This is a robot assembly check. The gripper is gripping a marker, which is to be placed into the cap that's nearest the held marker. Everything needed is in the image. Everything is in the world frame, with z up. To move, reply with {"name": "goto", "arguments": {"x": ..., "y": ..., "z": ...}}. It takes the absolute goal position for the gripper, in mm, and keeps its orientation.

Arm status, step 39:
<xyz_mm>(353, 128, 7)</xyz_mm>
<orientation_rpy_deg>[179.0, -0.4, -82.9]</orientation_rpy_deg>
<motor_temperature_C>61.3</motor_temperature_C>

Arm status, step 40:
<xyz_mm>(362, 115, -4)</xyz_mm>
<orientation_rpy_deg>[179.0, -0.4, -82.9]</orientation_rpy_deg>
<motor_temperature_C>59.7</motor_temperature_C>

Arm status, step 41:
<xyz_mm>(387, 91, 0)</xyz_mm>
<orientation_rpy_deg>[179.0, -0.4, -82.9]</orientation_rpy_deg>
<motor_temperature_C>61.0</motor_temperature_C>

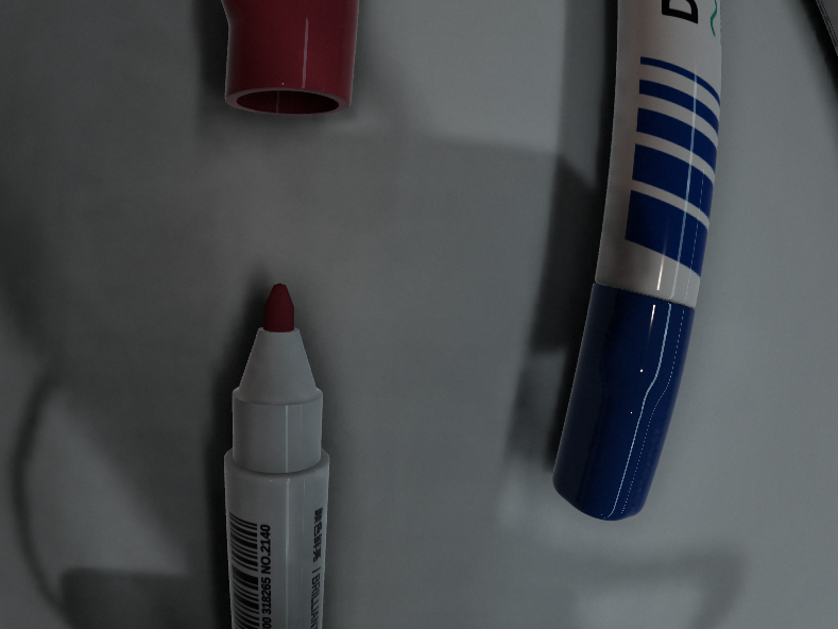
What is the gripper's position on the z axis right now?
0 mm
